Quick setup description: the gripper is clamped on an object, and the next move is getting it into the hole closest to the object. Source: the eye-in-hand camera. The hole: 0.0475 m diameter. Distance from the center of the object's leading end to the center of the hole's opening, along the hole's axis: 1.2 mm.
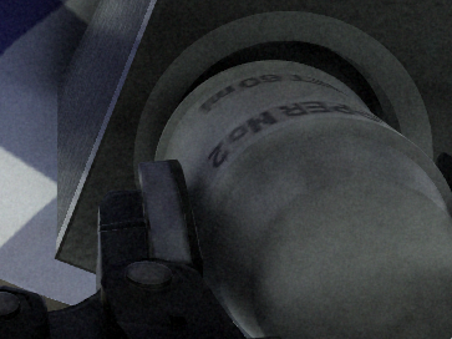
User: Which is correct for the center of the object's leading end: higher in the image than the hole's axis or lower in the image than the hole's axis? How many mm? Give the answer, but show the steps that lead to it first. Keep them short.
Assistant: Leading end at [268, 175], hole at [282, 160]
Gap along the axis ≈ 1.2 mm
Pushed straight in, it lands at [267, 174]
Its miss has a component of 13.7 px down in the image
Scale that way ≈ 4.95 px/mm
Offset = 13.7 / 4.95 = 2.8 mm
Answer: lower, 2.8 mm

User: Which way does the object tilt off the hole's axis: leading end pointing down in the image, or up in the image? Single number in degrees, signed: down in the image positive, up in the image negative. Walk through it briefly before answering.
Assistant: Leading end at [268, 175]
50 mm back along its center line: [328, 246]
If it were straight, that would be at [327, 244]
The difference has a component of 2.0 px down in the image
At about 6.52 px/mm, that's 2.0 / 6.52 = 0.3 mm
Its back end leans asin(0.3 / 50) = 0° that way
Answer: 0

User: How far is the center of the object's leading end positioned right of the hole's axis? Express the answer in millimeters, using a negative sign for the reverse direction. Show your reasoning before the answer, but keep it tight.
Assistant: Leading end at [268, 175], hole at [282, 160]
Gap along the axis ≈ 1.2 mm
Pushed straight in, it lands at [267, 174]
Its miss has a component of 14.2 px left
Scale that way ≈ 5.07 px/mm
Offset = 14.2 / 5.07 = 2.8 mm
Answer: -2.8

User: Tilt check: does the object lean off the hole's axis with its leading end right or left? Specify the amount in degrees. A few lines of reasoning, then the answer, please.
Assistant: Leading end at [268, 175]
50 mm back along its center line: [328, 246]
If it were straight, that would be at [327, 244]
The difference has a component of 1.2 px right
At about 6.76 px/mm, that's 1.2 / 6.76 = 0.2 mm
Its back end leans asin(0.2 / 50) = 0° that way
Answer: 0 degrees
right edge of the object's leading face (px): [385, 176]
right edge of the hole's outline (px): [403, 161]
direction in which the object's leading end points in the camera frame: [0.02, -0.17, 0.99]
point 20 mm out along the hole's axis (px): [303, 182]
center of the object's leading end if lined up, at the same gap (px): [283, 161]
